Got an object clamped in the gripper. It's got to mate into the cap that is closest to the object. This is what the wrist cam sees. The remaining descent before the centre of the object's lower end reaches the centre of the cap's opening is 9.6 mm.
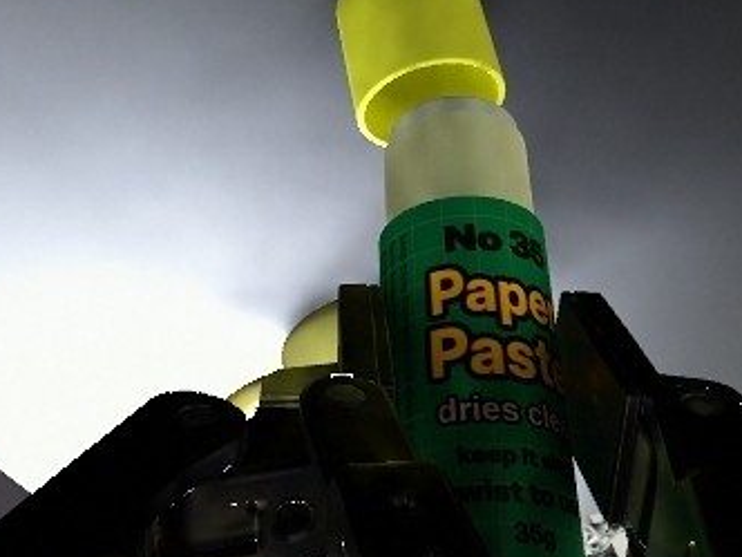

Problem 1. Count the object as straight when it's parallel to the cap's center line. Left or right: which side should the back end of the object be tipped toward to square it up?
Right

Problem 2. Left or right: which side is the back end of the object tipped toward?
Left

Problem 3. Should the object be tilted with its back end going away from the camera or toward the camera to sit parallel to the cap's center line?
away

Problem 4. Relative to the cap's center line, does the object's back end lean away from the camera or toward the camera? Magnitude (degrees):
toward, 6°

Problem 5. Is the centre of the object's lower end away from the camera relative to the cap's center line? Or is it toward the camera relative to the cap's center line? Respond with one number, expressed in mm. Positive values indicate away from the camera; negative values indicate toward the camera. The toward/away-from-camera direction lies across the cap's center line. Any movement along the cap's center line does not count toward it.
-2.7

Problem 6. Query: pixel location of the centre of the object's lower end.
(452, 135)

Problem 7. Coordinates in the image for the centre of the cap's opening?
(431, 107)

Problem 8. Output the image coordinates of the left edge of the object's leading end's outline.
(390, 145)

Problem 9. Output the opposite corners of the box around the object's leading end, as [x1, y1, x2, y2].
[388, 93, 516, 173]

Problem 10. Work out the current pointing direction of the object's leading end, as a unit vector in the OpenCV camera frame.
[0.03, -0.86, 0.52]

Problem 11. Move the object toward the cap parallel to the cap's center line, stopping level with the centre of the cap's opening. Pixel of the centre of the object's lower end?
(442, 96)

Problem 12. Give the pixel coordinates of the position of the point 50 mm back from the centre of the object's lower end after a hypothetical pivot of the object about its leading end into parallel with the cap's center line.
(514, 374)
